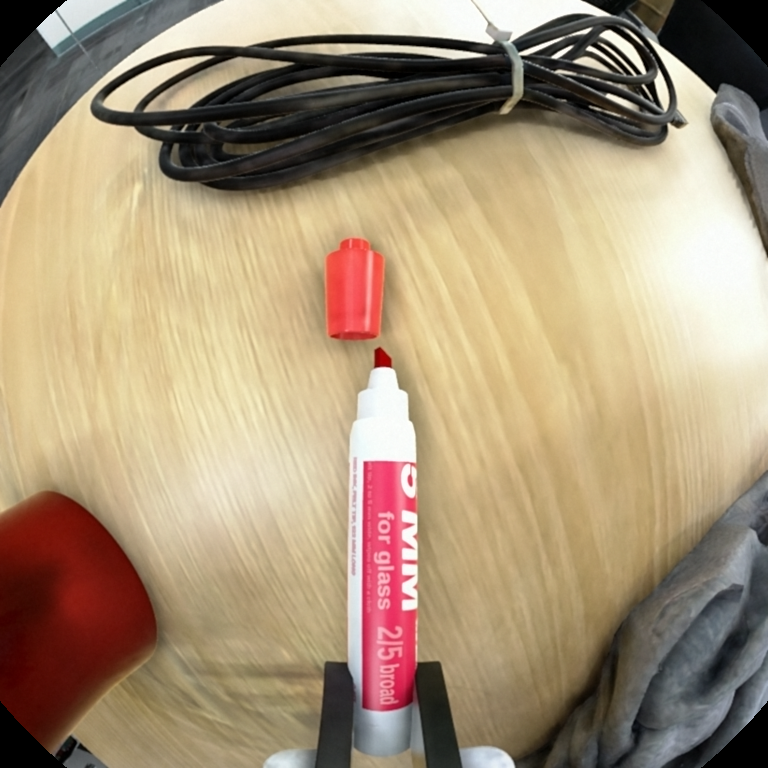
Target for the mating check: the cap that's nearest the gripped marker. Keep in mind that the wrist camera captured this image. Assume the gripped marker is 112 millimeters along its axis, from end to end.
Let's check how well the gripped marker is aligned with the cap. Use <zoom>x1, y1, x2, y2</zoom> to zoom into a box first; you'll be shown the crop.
<zoom>320, 260, 520, 460</zoom>
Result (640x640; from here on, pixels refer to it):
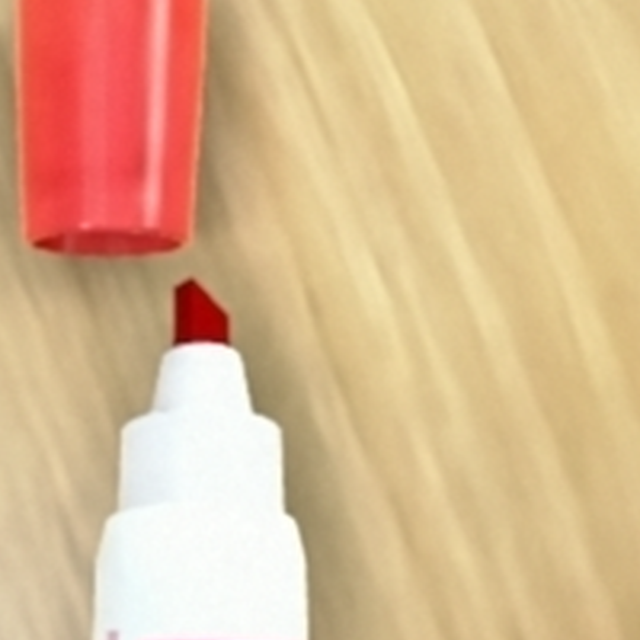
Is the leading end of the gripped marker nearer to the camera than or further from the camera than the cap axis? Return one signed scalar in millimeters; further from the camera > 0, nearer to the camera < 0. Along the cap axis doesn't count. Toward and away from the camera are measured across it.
-4.0
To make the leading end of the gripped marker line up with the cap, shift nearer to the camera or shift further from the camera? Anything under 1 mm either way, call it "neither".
Further
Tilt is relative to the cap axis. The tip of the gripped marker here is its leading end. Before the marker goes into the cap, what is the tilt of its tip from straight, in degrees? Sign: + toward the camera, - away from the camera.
-16.5°
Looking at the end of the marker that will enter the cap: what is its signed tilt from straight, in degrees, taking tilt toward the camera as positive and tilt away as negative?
-16.5°
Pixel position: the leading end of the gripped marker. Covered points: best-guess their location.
(194, 285)
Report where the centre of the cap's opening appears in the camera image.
(106, 243)
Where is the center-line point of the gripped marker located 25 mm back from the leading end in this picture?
(192, 578)
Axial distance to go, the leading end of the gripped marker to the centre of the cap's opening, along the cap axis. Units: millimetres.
4.3 mm
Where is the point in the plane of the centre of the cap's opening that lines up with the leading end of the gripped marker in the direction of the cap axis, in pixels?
(194, 235)
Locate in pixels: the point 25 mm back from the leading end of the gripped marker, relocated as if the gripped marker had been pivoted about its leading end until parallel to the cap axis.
(194, 579)
